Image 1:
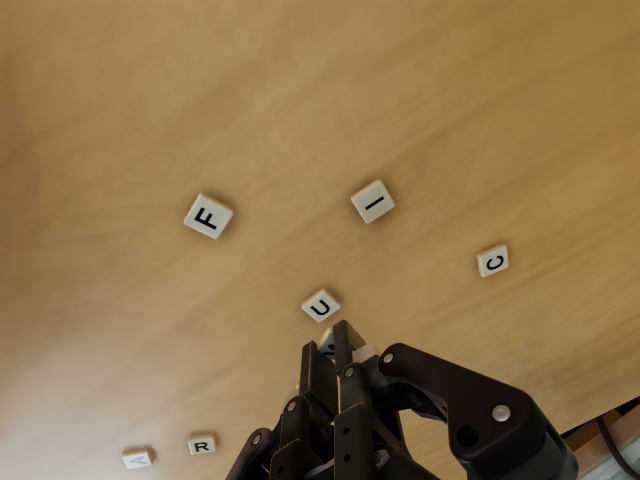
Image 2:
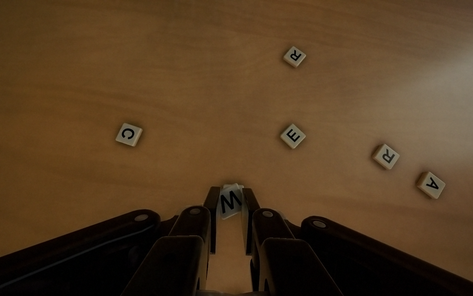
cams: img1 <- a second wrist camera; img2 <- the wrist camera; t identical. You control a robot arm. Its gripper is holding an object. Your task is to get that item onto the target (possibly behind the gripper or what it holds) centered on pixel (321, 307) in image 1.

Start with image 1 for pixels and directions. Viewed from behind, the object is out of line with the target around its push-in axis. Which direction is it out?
Counterclockwise
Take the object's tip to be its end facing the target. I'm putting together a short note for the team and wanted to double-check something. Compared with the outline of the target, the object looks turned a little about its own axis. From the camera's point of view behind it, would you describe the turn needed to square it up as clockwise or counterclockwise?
Clockwise
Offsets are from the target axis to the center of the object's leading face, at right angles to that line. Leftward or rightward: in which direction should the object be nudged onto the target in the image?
Leftward
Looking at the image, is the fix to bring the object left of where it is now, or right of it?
The fix is to bring it left.
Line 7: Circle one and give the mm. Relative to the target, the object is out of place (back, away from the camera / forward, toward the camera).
Forward, toward the camera, 1 mm
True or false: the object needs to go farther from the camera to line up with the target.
True
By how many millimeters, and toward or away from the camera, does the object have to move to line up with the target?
1 mm away from the camera.
